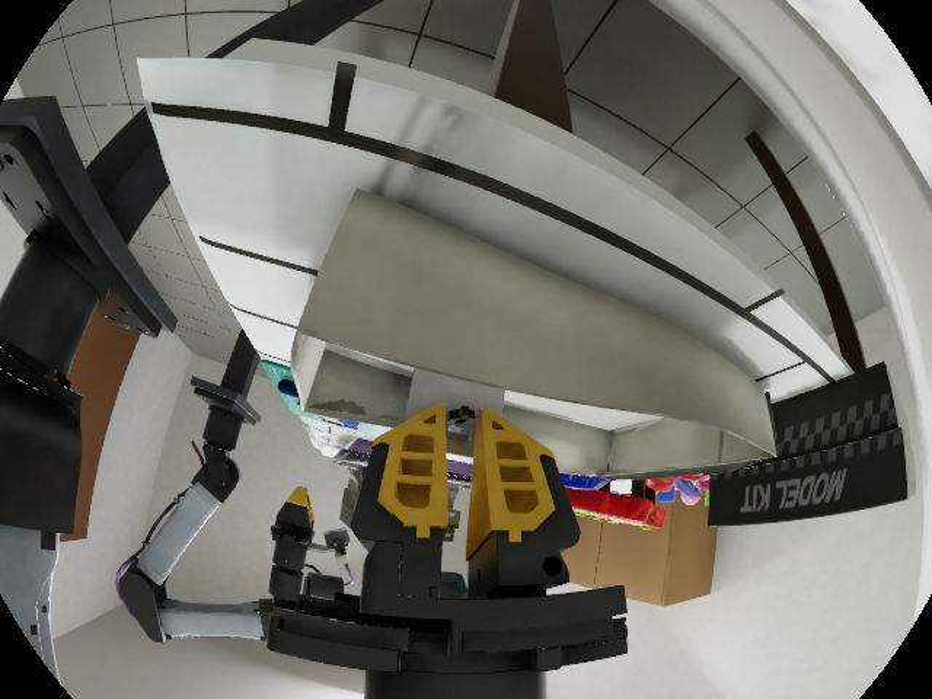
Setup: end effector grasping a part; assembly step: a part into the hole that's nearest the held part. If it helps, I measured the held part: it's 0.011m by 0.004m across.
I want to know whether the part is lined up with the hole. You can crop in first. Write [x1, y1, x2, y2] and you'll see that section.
[380, 350, 530, 500]
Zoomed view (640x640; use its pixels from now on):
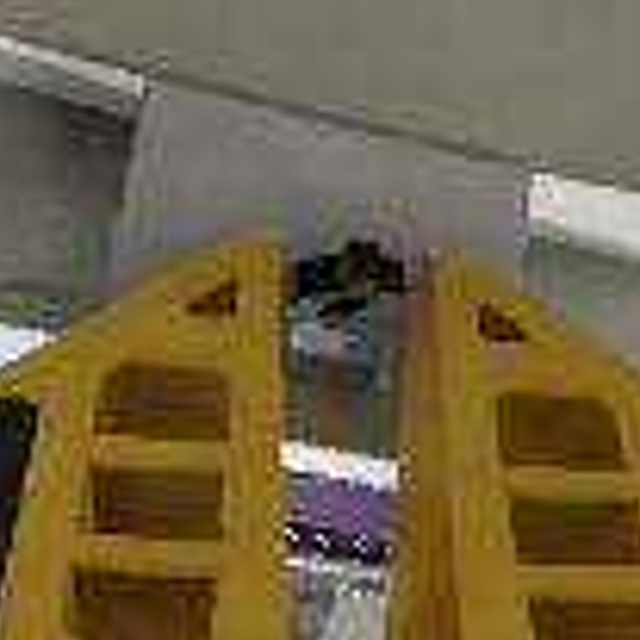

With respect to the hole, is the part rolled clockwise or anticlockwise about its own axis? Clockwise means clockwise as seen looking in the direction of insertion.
anticlockwise

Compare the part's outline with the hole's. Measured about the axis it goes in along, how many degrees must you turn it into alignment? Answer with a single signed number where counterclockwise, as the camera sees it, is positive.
-13 degrees

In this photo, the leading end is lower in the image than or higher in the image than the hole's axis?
higher

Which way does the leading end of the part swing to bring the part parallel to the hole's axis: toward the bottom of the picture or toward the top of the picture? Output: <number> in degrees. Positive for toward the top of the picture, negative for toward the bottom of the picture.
+1

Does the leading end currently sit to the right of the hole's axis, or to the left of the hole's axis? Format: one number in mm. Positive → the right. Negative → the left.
-3.4

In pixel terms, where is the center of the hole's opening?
(343, 356)

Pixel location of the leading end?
(325, 312)

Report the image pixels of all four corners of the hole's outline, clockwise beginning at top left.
(293, 323), (401, 344), (393, 390), (285, 369)

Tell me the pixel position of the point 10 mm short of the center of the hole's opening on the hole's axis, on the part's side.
(358, 340)

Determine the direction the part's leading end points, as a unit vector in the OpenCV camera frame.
[-0.18, 0.40, 0.90]

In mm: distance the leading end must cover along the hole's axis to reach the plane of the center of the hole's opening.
Can't tell exactly from nearly end-on: about 0 to 12 mm. A side view would help.

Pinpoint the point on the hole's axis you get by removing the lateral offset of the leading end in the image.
(356, 342)

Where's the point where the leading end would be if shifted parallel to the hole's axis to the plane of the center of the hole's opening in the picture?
(313, 328)

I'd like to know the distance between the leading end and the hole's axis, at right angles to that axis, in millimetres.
4.6 mm
